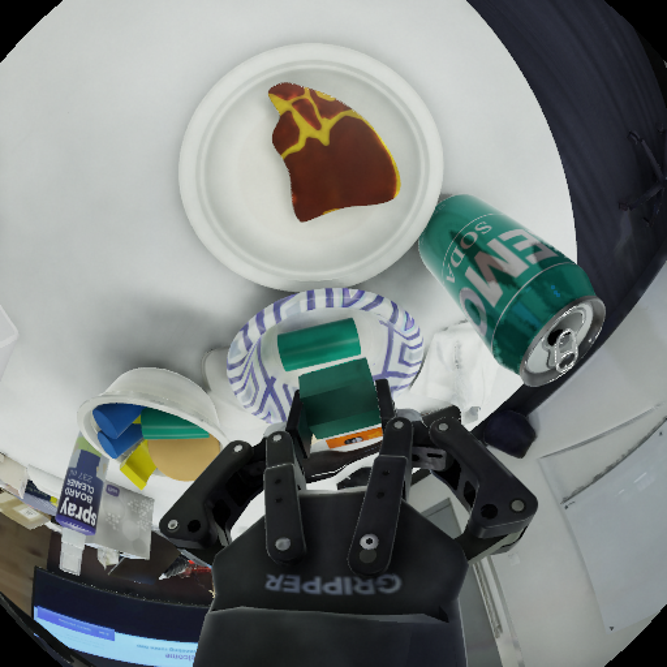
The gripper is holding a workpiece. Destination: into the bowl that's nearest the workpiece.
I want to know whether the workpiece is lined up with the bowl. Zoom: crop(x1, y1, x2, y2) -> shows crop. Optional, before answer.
crop(130, 130, 520, 520)
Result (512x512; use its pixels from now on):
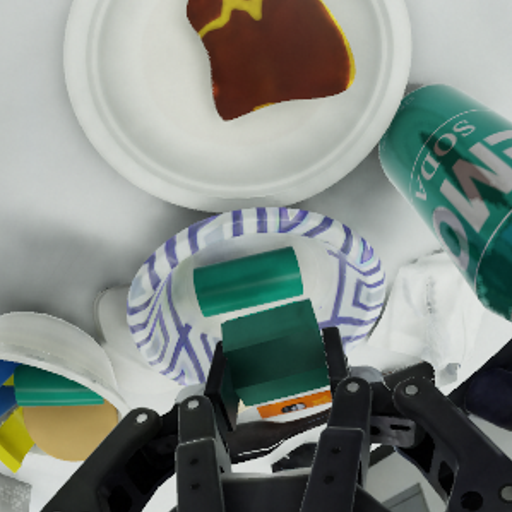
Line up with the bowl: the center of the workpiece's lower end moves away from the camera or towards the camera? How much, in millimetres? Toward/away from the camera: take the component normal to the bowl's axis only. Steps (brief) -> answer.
Leading end at (271, 319), bowl at (262, 324)
Gap along the axis ≈ 22.3 mm
Pushed straight in, it lands at (264, 287)
Its miss has a component of 35.3 px towards the camera
Scale that way ≈ 1.24 px/mm
Offset = 35.3 / 1.24 = 28.5 mm
=> away, 28.5 mm
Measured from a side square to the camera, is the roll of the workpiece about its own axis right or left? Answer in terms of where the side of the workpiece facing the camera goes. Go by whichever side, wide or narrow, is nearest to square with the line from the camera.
left
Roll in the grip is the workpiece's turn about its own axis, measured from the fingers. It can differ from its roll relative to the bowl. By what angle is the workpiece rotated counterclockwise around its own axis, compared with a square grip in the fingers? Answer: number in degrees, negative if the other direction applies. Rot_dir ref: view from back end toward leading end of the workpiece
4
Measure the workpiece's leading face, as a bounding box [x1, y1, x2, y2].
[226, 294, 315, 341]
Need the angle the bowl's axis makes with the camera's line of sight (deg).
50°
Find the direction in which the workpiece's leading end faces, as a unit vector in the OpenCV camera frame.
[-0.14, -0.64, 0.75]
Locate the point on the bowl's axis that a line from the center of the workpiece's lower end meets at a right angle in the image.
(268, 355)
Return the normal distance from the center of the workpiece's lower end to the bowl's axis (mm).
29.0 mm
